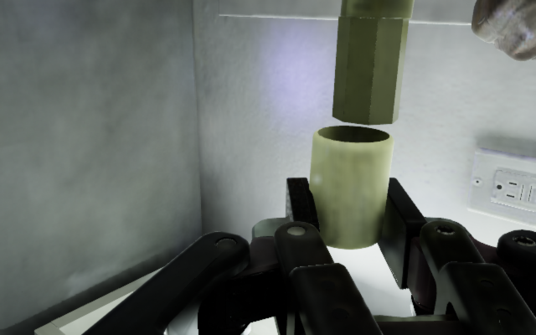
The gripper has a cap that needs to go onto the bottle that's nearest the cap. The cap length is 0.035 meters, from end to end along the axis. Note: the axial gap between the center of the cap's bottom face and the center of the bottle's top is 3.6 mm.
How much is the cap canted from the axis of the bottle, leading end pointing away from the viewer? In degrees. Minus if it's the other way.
0

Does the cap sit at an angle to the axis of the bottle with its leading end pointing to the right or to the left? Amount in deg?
0°

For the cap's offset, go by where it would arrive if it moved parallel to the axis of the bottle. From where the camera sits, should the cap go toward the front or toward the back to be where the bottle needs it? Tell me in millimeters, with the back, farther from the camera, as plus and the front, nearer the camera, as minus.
+7.2 mm

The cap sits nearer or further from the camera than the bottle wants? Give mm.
Nearer, 7.2 mm.

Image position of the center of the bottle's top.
(364, 117)

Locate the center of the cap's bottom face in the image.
(353, 133)

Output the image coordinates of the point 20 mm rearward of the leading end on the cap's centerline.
(348, 193)

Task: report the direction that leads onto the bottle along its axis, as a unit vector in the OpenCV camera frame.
[0.02, -0.95, -0.32]

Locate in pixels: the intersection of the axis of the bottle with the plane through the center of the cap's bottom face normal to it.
(363, 128)

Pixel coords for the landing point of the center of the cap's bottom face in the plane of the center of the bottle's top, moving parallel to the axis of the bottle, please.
(354, 122)

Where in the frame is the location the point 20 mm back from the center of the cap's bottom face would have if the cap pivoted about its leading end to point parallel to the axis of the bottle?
(348, 193)
